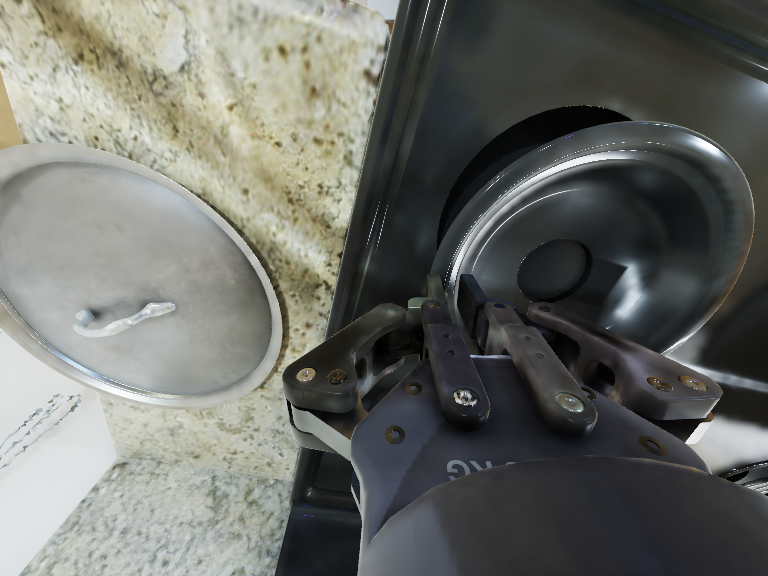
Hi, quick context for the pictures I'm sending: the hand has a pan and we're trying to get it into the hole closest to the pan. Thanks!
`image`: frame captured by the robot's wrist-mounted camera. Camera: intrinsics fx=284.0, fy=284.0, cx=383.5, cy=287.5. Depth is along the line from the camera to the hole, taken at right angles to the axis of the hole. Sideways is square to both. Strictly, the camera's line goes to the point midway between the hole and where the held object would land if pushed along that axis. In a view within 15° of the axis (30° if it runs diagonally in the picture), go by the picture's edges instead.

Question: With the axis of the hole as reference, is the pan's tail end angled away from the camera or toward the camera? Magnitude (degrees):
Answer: away, 1°
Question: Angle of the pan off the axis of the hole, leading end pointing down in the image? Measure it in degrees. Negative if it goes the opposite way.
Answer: 1
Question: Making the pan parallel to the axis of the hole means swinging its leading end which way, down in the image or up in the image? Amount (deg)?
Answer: up, 1°
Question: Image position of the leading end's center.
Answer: [550, 270]
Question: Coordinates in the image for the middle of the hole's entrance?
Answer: [544, 234]
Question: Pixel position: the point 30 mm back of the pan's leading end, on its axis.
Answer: [576, 290]
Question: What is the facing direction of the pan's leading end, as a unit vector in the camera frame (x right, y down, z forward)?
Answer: [-0.02, -0.47, 0.88]
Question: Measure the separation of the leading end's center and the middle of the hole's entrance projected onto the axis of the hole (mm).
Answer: 26.1 mm
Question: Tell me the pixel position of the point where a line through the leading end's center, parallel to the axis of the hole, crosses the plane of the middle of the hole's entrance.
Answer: [533, 256]
